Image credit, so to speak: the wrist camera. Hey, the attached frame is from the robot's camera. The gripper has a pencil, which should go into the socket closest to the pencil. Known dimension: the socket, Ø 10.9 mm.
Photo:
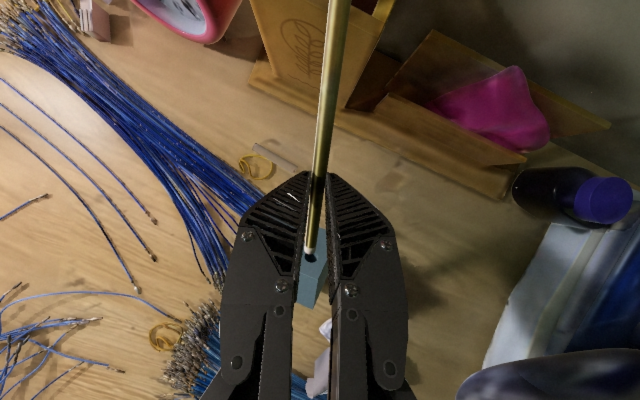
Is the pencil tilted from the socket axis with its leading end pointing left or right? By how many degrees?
0 degrees

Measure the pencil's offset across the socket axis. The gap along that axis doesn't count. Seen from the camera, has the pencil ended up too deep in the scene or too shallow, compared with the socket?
Too shallow

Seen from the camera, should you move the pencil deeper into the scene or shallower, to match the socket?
Deeper

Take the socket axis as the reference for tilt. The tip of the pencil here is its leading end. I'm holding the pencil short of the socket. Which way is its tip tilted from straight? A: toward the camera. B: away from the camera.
A

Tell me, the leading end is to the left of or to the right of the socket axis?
left

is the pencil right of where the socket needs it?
no
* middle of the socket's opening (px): (311, 256)
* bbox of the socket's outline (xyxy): [304, 251, 318, 262]
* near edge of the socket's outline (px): (310, 262)
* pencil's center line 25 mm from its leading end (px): (312, 225)
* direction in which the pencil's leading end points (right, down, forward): [-0.11, 0.81, 0.57]
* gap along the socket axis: 9 mm
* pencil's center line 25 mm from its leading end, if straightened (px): (312, 227)
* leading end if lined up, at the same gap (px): (312, 249)
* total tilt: 4 degrees
